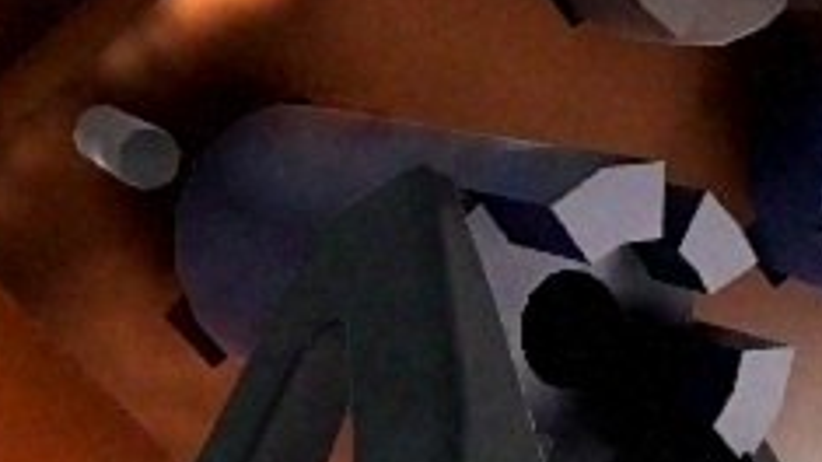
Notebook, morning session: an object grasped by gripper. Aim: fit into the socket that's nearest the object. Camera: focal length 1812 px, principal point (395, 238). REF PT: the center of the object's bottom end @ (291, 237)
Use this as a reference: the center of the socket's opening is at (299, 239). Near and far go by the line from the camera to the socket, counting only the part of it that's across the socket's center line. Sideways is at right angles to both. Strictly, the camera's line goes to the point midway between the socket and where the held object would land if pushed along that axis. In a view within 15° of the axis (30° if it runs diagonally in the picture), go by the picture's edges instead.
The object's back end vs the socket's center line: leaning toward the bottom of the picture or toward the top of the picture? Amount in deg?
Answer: 5.3° up
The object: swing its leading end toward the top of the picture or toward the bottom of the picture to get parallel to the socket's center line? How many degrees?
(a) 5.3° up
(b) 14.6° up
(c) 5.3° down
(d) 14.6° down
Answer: a
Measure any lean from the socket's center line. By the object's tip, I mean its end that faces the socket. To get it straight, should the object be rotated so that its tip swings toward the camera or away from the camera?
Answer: Away from the camera
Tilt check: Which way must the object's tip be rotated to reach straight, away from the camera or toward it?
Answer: The tip must be rotated 8.9° away from the camera.
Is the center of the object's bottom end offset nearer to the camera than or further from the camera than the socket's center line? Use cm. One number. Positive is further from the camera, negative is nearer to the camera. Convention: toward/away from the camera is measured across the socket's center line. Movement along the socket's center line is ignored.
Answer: -0.26
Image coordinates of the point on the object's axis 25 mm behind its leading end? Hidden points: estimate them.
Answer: (407, 273)
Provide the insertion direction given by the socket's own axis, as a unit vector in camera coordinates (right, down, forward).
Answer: [-0.32, -0.15, 0.94]
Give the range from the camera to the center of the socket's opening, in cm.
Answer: 19.9 cm
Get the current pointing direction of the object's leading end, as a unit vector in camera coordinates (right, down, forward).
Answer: [-0.49, -0.14, 0.86]
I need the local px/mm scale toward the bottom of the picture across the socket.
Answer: 9.1
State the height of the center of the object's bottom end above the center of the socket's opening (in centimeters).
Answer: 0.52
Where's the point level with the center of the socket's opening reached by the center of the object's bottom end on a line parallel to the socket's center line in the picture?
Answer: (278, 230)
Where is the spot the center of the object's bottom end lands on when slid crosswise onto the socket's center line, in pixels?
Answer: (312, 246)
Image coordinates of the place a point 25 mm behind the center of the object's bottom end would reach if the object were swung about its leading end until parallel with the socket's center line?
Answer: (363, 276)
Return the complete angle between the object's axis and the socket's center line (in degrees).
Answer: 10.4
